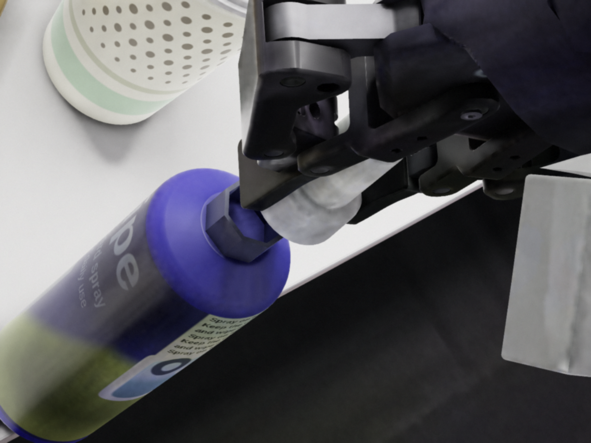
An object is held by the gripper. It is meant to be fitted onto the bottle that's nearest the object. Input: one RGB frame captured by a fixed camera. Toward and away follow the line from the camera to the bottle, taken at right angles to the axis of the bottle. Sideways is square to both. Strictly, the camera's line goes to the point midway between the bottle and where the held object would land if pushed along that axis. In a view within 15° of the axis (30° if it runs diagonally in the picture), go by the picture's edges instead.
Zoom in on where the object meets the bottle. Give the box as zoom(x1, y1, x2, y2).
zoom(180, 140, 350, 310)
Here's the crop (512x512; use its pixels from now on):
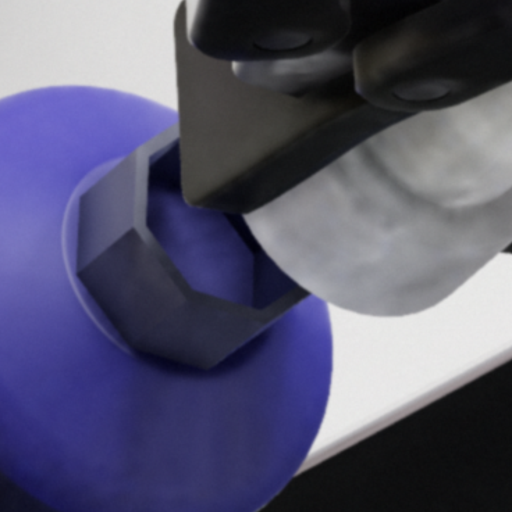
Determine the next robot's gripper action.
Move the object 5.2 mm up in the image and 2.3 mm toward the camera. Then guide it straight on.
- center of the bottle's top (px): (230, 216)
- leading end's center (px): (352, 184)
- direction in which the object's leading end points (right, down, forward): [-0.51, 0.41, 0.76]
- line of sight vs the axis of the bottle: 41 degrees
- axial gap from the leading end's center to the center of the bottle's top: 14.7 mm
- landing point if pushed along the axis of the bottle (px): (276, 245)
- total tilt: 1 degree
